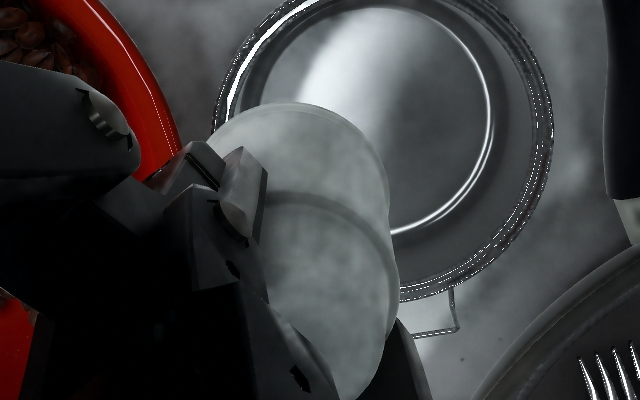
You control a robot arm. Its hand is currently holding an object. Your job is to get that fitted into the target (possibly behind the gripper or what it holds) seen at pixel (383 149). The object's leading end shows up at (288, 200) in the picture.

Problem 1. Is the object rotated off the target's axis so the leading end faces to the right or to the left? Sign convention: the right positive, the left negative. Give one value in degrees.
-1
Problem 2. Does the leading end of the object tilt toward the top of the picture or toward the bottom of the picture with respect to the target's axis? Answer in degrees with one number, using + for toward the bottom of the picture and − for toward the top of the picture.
-1
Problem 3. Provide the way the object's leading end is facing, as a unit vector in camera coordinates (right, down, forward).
[-0.04, -0.32, 0.95]
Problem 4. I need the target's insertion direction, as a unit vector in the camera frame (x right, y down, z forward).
[-0.02, -0.31, 0.95]
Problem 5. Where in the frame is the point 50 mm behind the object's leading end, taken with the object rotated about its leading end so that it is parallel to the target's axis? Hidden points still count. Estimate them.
(283, 292)
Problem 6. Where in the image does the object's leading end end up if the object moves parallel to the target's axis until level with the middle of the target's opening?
(291, 150)
